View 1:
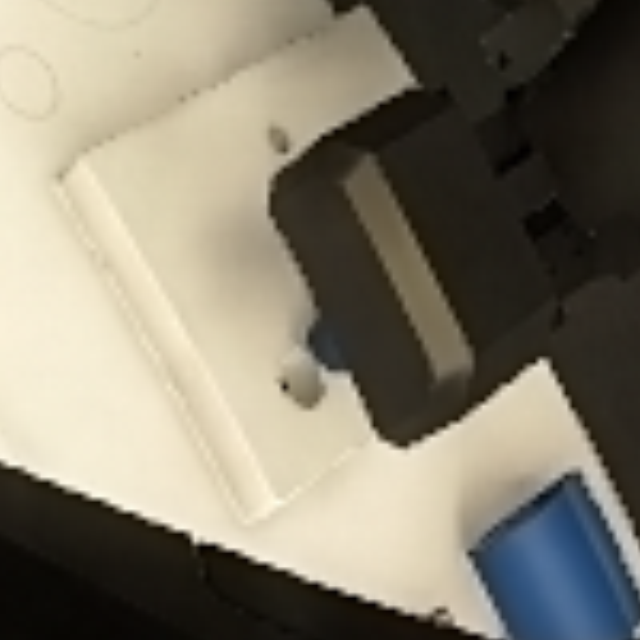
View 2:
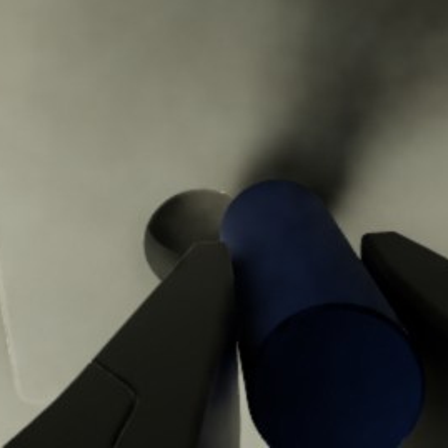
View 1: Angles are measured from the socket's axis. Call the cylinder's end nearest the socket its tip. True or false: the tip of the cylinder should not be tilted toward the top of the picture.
False
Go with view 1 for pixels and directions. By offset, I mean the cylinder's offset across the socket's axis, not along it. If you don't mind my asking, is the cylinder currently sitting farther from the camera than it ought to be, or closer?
farther
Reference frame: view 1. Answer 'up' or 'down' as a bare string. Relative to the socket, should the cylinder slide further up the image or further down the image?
down
